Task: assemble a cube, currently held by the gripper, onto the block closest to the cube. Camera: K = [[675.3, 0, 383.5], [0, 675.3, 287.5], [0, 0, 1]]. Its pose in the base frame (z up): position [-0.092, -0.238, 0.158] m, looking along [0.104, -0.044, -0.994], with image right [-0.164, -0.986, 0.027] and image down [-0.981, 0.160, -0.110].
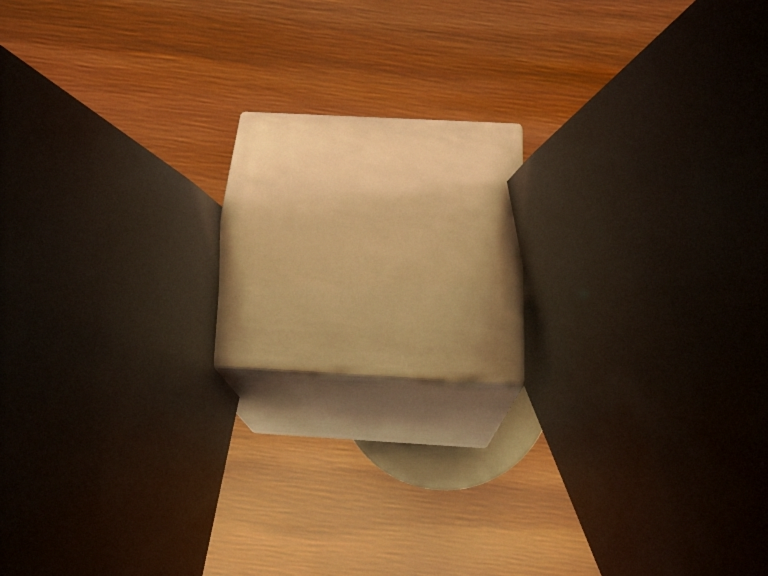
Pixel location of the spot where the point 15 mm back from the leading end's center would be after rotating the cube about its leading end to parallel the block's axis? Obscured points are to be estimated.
(379, 330)

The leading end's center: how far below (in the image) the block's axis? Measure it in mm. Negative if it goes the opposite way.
-5.8

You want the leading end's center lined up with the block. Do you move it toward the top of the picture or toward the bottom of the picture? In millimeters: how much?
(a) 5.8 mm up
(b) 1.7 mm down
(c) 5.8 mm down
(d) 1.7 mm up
c

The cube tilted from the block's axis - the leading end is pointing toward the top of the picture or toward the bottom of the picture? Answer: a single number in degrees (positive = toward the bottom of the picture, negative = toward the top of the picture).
18

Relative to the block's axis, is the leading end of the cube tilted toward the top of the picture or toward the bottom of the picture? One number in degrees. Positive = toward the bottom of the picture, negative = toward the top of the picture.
18

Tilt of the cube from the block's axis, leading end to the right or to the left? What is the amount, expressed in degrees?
2° right

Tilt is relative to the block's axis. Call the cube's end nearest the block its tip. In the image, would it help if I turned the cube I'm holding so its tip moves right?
No

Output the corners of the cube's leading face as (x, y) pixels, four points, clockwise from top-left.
(280, 236), (490, 247), (488, 449), (251, 433)

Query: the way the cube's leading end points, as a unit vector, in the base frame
[-0.30, 0.01, -0.95]

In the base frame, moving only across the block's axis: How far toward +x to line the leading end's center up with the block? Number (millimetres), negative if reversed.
-7.4

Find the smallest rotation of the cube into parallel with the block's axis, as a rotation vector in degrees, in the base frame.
[-1, -18, 0]

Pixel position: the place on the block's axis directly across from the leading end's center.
(450, 378)

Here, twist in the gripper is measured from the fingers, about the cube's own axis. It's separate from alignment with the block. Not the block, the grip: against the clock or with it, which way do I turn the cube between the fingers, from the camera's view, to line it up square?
against

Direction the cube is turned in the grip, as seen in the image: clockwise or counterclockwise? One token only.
clockwise

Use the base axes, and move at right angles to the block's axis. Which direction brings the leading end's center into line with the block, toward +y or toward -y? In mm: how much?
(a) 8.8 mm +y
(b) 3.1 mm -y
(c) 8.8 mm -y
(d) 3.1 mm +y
c

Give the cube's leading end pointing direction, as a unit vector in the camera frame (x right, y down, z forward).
[0.02, 0.40, 0.91]

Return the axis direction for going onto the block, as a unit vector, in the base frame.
[0.00, 0.00, -1.00]

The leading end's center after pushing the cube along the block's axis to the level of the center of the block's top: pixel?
(376, 336)

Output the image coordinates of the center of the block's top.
(445, 377)

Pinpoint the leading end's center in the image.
(377, 335)
